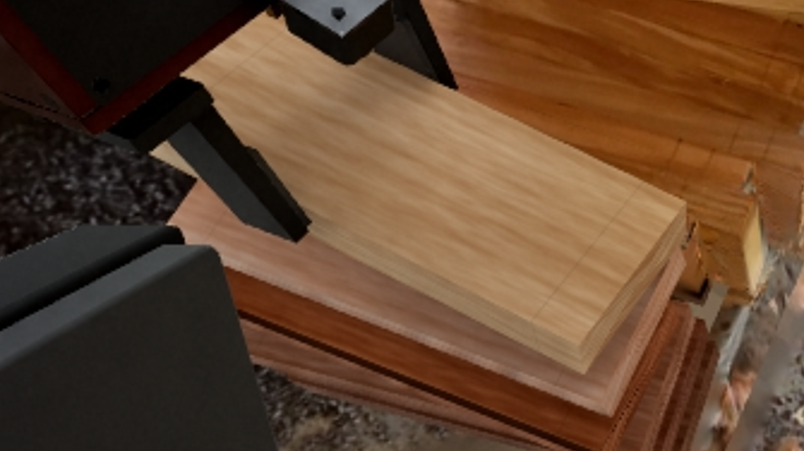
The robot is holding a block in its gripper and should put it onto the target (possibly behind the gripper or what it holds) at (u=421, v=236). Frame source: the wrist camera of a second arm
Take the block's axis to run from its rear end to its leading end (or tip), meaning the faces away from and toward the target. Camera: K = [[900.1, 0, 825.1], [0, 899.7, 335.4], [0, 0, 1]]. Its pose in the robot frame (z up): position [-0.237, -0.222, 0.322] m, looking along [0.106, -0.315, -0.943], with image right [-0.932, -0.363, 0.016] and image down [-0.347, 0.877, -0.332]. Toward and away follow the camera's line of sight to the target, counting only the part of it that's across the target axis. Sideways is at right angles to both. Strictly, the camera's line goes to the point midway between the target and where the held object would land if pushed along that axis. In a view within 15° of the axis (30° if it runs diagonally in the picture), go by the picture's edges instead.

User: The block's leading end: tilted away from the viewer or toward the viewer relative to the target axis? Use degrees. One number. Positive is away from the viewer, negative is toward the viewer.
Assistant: -3
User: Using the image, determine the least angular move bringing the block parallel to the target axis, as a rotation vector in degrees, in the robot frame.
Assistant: [-13, 3, 0]
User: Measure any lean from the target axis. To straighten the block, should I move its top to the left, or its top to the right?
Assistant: Top to the left
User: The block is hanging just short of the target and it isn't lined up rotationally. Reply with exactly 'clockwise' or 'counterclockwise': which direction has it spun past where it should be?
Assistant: clockwise
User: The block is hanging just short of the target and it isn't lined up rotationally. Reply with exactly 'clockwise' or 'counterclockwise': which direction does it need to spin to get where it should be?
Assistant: counterclockwise
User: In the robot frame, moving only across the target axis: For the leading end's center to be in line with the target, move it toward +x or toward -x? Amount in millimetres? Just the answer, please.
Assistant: 0 mm
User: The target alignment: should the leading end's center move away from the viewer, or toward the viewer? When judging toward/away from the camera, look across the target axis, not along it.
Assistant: Toward
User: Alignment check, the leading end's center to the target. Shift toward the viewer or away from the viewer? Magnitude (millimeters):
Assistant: 5 mm toward
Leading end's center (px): [421, 194]
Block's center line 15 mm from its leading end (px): [411, 169]
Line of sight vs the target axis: 34°
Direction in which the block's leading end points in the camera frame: [-0.15, 0.50, 0.85]
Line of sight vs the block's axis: 41°
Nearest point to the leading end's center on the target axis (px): [405, 219]
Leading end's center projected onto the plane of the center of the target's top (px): [435, 211]
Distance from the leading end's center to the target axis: 12 mm
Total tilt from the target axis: 13°
